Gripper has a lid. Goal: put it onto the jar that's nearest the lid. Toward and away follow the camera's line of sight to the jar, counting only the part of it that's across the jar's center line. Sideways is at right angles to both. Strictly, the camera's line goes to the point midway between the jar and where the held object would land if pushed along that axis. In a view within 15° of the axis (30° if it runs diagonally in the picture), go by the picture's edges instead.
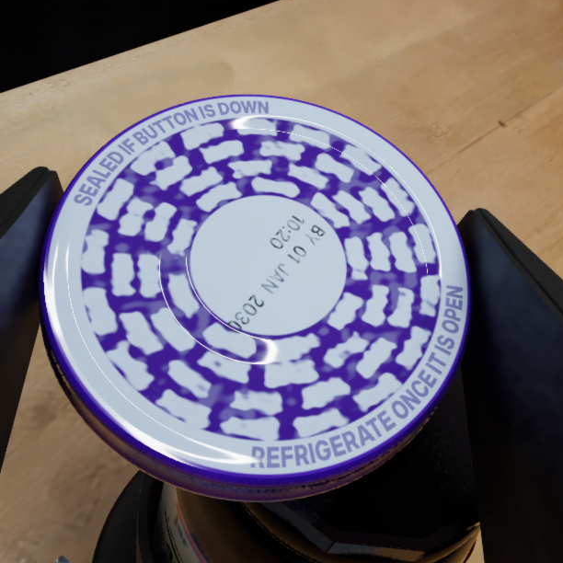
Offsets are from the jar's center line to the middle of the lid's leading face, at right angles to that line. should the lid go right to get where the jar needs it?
yes

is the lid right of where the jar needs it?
no

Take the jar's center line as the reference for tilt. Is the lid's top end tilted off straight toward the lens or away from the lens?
Toward the lens, 8.8 degrees.
